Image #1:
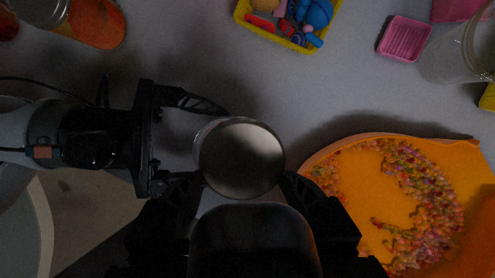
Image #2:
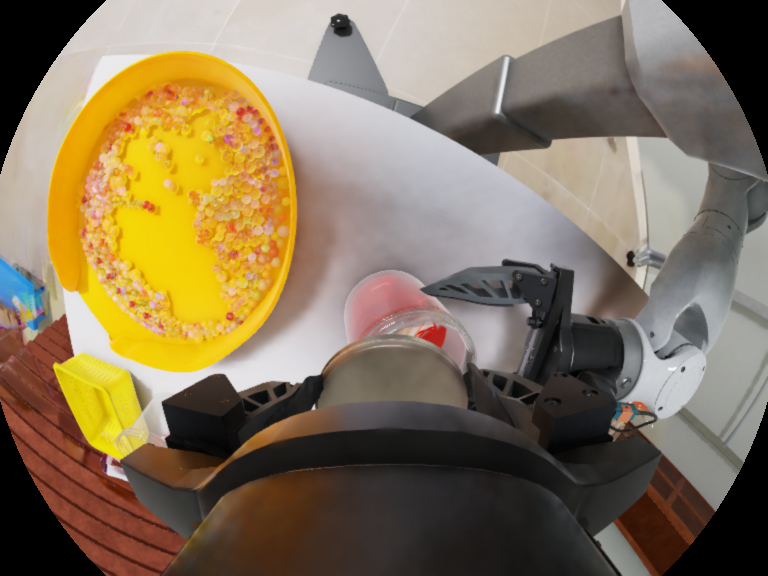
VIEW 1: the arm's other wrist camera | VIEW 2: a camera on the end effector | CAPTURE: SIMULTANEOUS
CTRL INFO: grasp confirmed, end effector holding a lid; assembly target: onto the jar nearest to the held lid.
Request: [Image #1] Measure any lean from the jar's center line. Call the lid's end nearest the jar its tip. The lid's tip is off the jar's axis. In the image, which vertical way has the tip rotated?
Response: Up
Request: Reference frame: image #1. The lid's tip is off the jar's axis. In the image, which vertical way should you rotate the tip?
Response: Down
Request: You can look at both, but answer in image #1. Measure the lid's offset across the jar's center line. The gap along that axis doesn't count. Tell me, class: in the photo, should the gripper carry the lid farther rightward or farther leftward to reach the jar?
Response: It should carry it farther leftward.
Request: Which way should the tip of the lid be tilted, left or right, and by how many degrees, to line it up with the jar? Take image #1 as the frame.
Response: Right, 12 degrees
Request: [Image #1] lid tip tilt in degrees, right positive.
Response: -12
